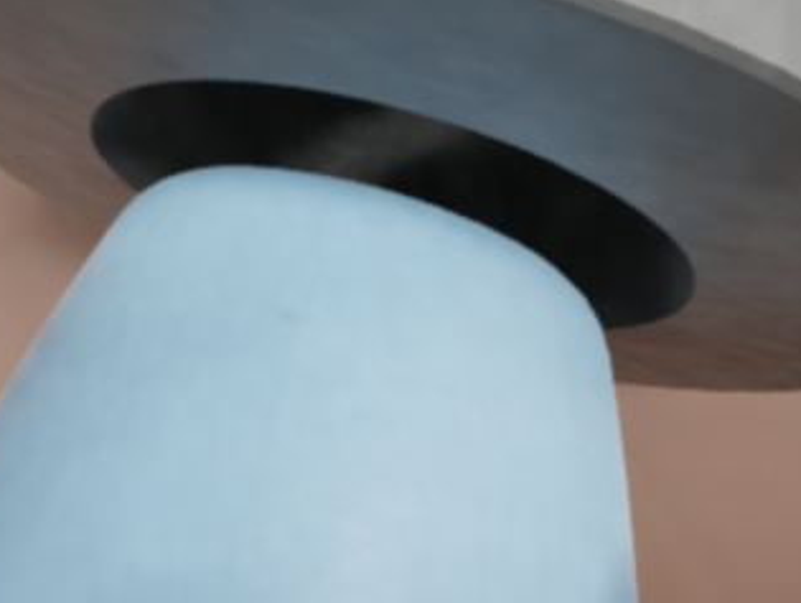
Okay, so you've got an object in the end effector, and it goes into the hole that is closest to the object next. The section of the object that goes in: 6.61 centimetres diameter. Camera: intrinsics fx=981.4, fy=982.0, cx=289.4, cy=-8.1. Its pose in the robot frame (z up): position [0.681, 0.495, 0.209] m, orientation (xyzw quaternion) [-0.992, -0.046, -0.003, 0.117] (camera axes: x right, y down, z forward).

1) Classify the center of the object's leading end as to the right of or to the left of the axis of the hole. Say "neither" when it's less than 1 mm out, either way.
neither
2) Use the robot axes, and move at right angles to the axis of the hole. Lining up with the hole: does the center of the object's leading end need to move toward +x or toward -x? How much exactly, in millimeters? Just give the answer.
0 mm
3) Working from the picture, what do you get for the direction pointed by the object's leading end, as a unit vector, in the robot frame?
[0.20, 0.94, -0.27]
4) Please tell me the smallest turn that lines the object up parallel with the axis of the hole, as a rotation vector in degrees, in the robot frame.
[1, 0, 0]
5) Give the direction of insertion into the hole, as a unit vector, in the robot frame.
[0.20, 0.94, -0.26]
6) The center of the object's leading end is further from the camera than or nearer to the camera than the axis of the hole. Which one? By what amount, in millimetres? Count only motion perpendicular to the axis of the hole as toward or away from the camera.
Further, 4 mm
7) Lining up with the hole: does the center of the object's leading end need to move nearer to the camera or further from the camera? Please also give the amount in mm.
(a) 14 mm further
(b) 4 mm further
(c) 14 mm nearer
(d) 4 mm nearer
d
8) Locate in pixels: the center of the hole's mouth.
(373, 225)
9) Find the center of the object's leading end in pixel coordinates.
(364, 248)
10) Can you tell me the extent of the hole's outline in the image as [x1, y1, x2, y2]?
[90, 79, 695, 329]
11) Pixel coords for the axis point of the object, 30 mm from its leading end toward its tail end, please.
(293, 533)
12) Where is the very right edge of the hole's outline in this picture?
(676, 312)
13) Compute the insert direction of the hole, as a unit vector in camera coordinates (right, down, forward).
[0.28, -0.84, 0.47]
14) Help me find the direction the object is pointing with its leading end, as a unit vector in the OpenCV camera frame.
[0.28, -0.83, 0.48]
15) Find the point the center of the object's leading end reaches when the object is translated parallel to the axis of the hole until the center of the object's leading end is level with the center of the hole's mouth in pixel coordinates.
(367, 235)
